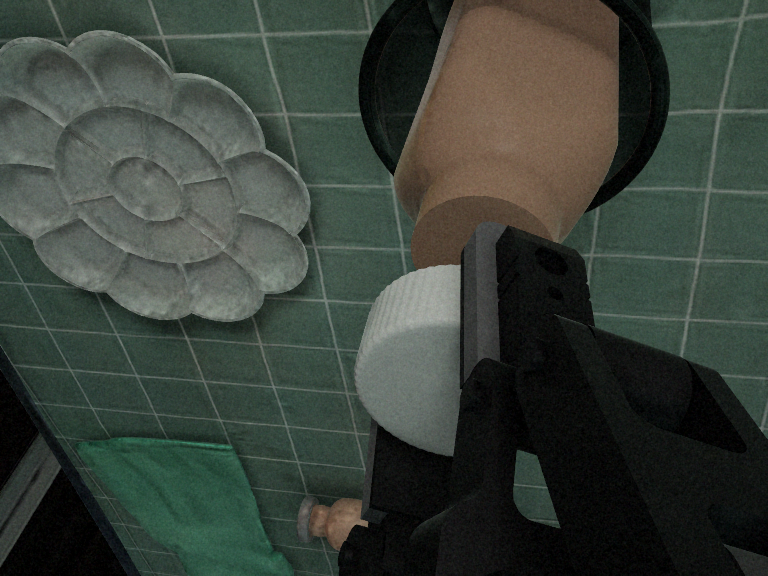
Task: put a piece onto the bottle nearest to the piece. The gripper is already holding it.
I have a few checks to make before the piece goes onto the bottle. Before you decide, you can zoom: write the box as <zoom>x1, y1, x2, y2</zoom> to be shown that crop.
<zoom>270, 80, 680, 490</zoom>
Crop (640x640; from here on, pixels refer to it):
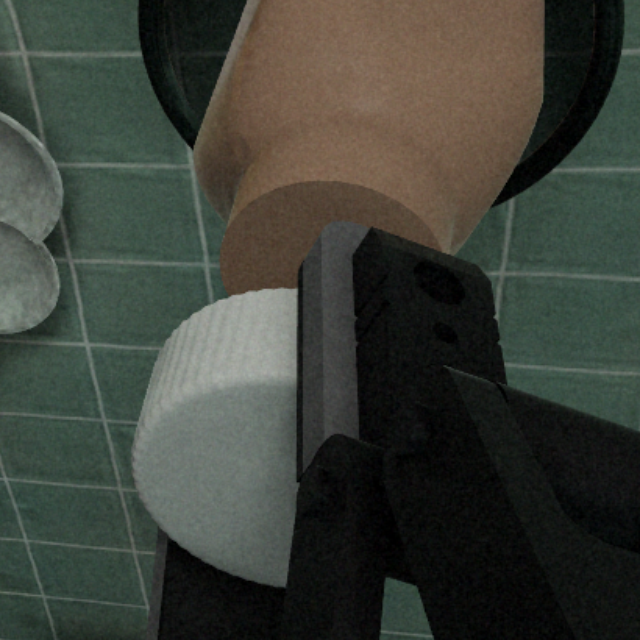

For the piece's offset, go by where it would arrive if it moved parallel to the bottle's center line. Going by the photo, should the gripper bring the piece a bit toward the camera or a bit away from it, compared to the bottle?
A bit away from the camera, 2.1 mm.

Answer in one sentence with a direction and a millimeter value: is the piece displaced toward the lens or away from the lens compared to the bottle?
It is displaced 2.1 mm toward the lens.

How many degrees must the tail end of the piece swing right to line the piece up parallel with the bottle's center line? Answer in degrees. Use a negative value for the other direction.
-1

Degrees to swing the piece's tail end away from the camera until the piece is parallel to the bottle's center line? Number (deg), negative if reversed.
+1
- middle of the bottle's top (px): x=331, y=274
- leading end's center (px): x=302, y=405
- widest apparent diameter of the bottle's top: 231 px
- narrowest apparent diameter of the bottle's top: 175 px
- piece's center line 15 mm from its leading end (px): x=287, y=489
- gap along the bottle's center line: 30.0 mm
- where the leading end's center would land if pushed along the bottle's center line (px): x=330, y=263
